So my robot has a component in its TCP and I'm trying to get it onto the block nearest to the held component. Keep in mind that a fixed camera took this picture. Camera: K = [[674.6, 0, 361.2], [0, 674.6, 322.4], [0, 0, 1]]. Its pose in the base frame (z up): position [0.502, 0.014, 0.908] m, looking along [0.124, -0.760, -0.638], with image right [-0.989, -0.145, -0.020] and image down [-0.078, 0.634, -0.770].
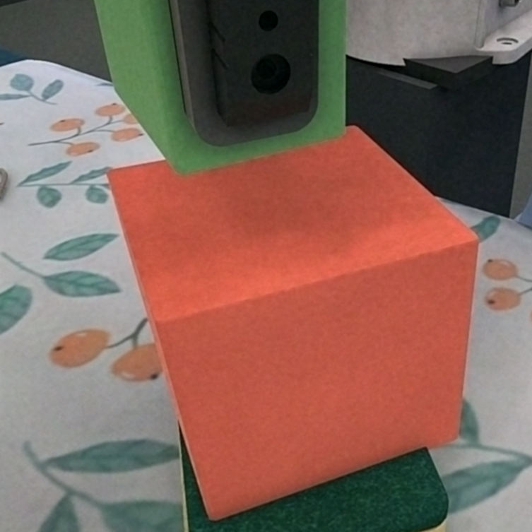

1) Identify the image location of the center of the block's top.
(276, 200)

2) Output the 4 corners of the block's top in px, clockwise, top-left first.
(104, 169), (358, 120), (482, 237), (149, 325)

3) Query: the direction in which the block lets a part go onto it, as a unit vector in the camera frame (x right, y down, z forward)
[0.02, 0.77, 0.64]

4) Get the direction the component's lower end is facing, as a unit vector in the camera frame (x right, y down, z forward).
[-0.02, 0.69, 0.72]

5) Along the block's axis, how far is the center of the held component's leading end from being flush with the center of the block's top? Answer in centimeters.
2.5 cm

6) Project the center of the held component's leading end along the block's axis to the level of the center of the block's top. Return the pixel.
(243, 219)

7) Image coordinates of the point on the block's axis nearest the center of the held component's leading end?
(264, 97)

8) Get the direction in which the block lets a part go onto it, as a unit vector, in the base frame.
[0.00, 0.00, -1.00]

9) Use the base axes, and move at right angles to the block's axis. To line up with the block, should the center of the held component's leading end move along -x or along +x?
-x

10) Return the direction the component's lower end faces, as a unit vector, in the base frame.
[0.06, -0.11, -0.99]

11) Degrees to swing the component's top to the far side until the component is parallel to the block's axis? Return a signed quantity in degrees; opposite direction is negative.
+7

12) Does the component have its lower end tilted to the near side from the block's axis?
no

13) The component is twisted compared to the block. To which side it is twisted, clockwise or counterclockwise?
Counterclockwise

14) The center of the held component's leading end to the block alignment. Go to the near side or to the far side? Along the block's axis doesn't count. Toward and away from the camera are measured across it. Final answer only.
far side

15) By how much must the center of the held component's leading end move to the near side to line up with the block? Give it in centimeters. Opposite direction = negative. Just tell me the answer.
-0.7

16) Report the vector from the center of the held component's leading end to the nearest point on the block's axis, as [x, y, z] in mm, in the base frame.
[-5.5, -9.4, 0.0]

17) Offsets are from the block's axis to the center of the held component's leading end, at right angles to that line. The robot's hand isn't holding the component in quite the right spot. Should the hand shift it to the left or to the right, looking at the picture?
It should shift it to the right.

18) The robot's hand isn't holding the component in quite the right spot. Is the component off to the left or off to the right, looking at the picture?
It's off to the left.
